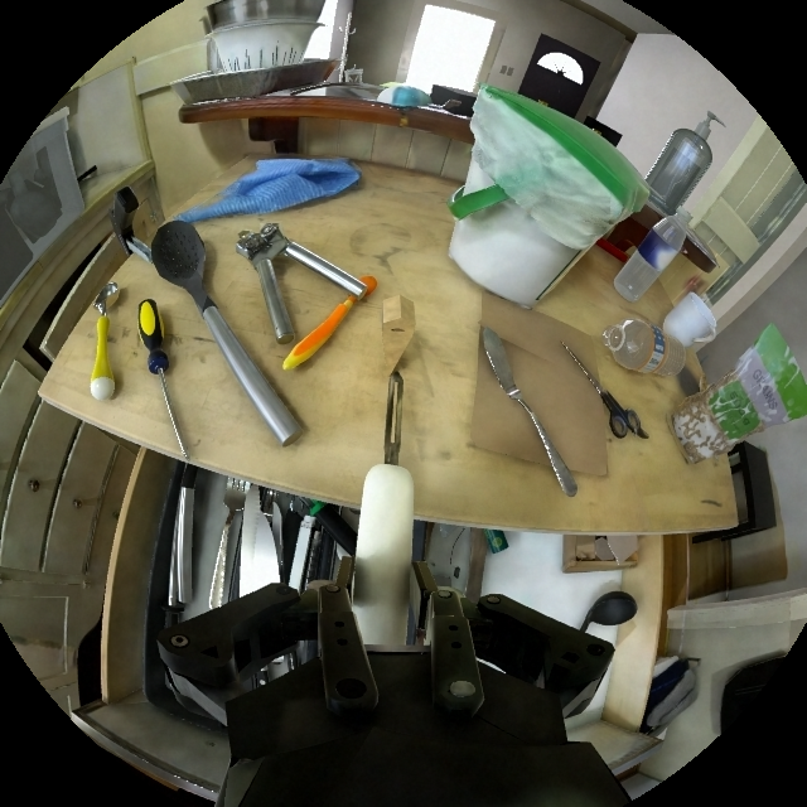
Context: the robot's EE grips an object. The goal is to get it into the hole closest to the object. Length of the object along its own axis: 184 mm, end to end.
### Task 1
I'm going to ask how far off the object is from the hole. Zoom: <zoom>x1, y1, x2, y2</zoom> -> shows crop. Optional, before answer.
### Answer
<zoom>320, 320, 450, 450</zoom>
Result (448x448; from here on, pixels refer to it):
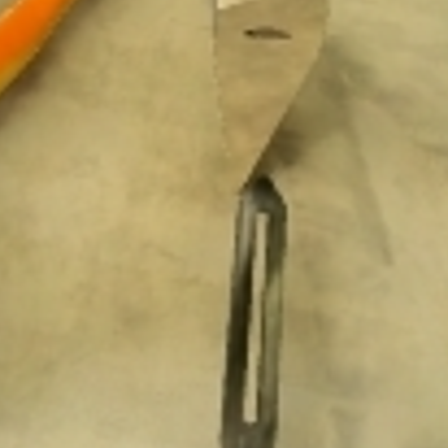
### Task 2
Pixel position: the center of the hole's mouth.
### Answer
(269, 33)
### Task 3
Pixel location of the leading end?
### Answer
(265, 175)
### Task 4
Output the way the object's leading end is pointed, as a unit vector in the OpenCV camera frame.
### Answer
[0.06, -0.85, 0.52]
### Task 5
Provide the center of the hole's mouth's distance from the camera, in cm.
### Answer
23.4 cm
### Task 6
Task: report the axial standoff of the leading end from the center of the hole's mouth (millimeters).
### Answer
33.4 mm
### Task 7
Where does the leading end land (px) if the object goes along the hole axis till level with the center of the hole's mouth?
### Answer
(260, 46)
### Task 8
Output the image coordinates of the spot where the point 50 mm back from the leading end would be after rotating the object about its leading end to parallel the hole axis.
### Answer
(275, 411)
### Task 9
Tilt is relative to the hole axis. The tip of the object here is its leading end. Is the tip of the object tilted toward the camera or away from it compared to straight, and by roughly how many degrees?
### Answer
Away from the camera, 4.6°
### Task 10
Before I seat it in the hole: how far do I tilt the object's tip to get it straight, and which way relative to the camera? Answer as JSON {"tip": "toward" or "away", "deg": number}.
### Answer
{"tip": "toward", "deg": 4.6}
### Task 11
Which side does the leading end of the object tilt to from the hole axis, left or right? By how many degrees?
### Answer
Right, 5.8 degrees
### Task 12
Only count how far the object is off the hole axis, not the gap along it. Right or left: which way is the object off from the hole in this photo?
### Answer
It's off to the left.
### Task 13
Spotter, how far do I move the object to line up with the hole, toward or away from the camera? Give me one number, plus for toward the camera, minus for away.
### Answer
+4.5 mm
